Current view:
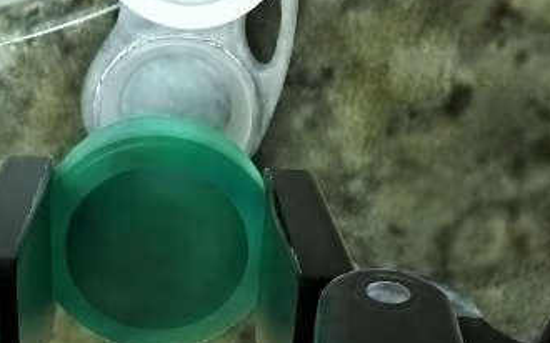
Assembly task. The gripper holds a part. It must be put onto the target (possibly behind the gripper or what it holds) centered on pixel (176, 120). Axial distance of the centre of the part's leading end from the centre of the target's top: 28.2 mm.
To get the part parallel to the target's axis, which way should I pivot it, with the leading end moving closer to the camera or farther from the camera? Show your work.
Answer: If it were straight, the part would be seen about 23° from end-on
It's seen about 26° from end-on
Its back end leans 26 - 23 = 3° farther from the camera, so its leading end points closer to the camera
Final answer: farther
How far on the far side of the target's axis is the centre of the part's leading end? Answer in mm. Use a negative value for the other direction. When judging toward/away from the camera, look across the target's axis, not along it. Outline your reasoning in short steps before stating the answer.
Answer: Leading end at (157, 220), target at (176, 120)
Gap along the axis ≈ 28.2 mm
Pushed straight on, it lands at (162, 154)
Its miss has a component of 35.5 px farther from the camera
Scale that way ≈ 5.86 px/mm
Offset = 35.5 / 5.86 = 6.1 mm
Final answer: 6.1
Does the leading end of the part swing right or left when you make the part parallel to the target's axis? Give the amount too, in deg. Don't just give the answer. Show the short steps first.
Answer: Leading end at (157, 220)
10 mm back along its center line: (156, 254)
If it were straight, that would be at (155, 250)
The difference has a component of 1.5 px right
At about 7.88 px/mm, that's 1.5 / 7.88 = 0.2 mm
Its back end leans asin(0.2 / 10) = 1° that way, so its leading end points left
Final answer: 1° right
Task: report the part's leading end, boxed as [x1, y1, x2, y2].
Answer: [45, 114, 270, 317]
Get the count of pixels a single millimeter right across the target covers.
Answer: 6.2
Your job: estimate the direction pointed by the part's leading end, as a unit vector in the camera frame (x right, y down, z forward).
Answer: [0.00, -0.39, 0.92]
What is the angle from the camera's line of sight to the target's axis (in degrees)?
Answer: 17
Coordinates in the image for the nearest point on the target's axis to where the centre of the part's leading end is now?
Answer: (173, 179)
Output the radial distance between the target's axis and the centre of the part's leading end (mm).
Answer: 6.4
